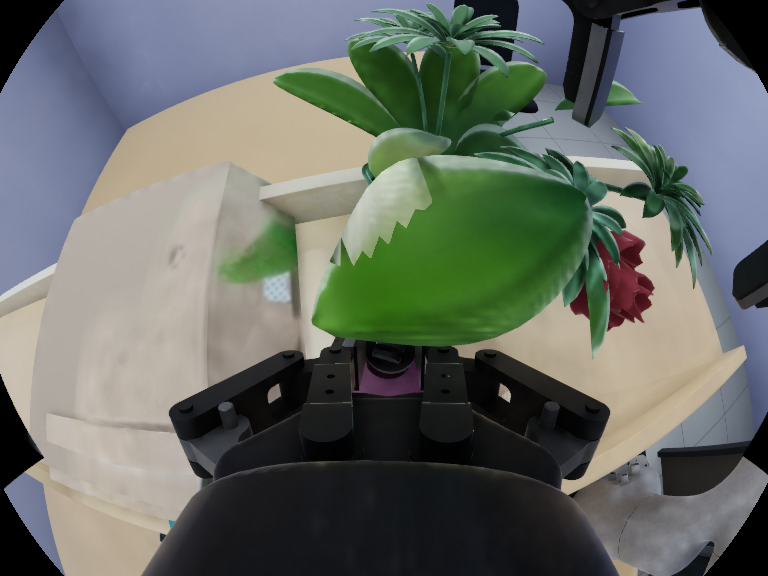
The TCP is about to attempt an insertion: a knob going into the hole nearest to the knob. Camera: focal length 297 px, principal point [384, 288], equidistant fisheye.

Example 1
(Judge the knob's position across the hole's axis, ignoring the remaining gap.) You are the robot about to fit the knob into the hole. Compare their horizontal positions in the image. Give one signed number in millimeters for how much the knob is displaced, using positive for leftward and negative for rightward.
-1.8 mm
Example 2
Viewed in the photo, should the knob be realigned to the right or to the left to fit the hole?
Left
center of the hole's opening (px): [387, 358]
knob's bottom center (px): [390, 351]
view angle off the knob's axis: 13.0 degrees
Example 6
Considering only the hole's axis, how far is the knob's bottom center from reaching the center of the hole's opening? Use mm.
Hard to tell when looking along the axis: probably 5 to 26 mm. A side view would settle it.
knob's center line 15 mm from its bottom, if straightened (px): [390, 346]
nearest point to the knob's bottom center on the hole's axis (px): [387, 351]
